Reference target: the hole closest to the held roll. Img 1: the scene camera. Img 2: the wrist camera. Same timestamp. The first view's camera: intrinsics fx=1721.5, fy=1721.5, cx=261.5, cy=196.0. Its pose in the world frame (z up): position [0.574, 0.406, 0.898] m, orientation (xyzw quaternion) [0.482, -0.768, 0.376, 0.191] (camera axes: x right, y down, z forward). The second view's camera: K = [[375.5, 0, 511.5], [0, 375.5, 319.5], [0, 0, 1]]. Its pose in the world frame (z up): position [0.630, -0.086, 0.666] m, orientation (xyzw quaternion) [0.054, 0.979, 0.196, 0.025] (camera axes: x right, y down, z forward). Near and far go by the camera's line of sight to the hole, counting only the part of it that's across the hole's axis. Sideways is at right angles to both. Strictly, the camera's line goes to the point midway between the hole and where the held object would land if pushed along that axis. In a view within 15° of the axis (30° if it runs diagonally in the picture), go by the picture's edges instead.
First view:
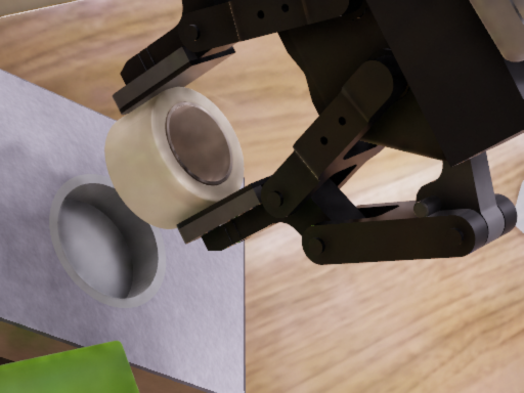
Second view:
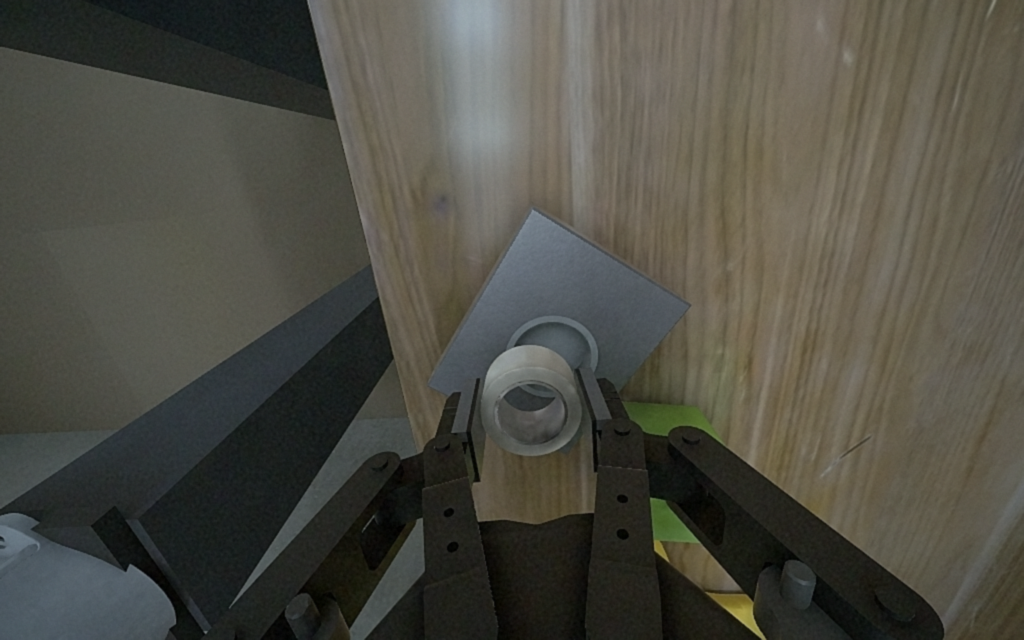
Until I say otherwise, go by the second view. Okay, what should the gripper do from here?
Tilt the held roll's rear end 4.4° farther from the camera, pivoting on its leading end. Shift the held roll 0.0116 m right and 0.0026 m farther from the camera. Then slide it straight in.
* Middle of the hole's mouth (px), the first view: x=109, y=240
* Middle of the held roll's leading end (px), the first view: x=150, y=172
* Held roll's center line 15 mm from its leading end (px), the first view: x=182, y=153
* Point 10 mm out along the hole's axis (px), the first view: x=127, y=228
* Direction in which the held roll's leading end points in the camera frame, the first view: [-0.71, 0.40, 0.58]
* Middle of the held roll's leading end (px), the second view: x=529, y=385
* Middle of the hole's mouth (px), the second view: x=551, y=358
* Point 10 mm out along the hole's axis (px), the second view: x=552, y=368
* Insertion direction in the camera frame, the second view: [0.03, -0.39, 0.92]
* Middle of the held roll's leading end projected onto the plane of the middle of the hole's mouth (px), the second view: x=528, y=355
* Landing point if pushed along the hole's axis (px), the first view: x=98, y=207
